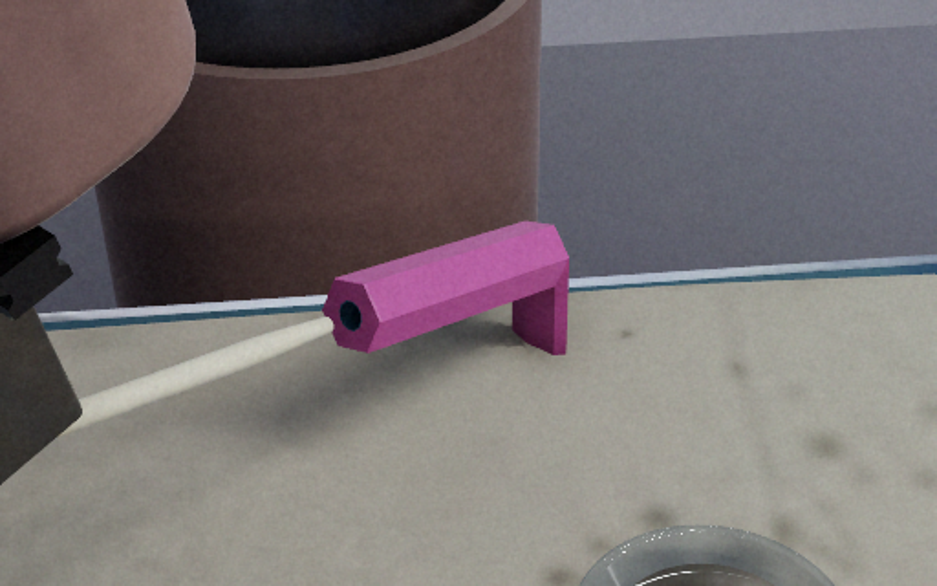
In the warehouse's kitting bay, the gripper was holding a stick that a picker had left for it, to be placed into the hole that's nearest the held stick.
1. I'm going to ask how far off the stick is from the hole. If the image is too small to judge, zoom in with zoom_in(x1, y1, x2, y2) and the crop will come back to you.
zoom_in(200, 270, 390, 460)
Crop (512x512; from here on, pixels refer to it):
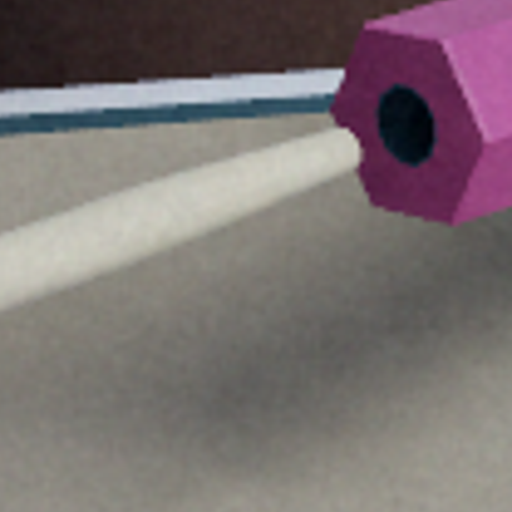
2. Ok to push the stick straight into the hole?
Yes. It's lined up and straight, so slide it straight in.
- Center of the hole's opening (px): [406, 125]
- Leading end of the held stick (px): [348, 147]
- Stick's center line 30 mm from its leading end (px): [22, 265]
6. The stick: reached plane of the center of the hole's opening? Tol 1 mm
No
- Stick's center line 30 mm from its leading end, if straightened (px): [25, 254]
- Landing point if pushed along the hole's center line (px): [404, 129]
